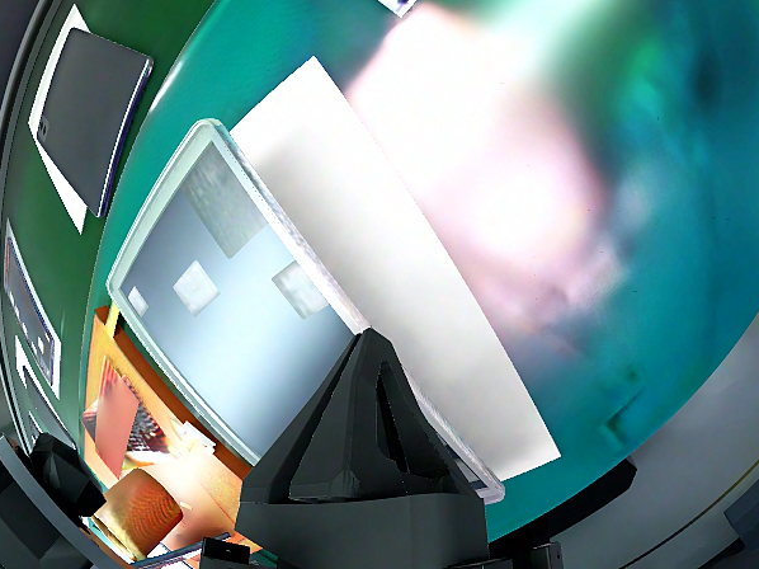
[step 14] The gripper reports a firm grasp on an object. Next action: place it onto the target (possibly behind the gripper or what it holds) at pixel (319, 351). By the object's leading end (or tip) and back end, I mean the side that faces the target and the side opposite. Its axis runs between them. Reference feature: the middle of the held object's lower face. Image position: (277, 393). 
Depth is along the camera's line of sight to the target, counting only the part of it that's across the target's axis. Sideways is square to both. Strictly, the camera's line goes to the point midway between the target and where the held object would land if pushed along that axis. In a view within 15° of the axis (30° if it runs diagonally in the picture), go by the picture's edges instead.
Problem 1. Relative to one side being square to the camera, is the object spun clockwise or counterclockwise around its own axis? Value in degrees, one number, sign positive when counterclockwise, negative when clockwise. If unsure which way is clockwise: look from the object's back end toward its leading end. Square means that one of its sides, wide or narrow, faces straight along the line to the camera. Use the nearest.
-19

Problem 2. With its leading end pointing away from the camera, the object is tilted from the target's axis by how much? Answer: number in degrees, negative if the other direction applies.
-10

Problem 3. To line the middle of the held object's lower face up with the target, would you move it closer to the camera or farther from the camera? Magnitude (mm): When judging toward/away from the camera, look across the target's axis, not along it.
21.1 mm closer

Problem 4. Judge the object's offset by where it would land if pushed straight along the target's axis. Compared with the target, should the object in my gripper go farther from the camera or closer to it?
It should go closer to the camera.

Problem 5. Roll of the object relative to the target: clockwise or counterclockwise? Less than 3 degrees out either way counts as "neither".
neither
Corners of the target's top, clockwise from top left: (314, 55), (561, 456), (339, 522), (138, 238)
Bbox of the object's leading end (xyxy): [112, 111, 508, 511]
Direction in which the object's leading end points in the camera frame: [0.26, -0.38, 0.89]
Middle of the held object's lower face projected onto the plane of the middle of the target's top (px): (300, 368)
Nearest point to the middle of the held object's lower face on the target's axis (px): (297, 376)
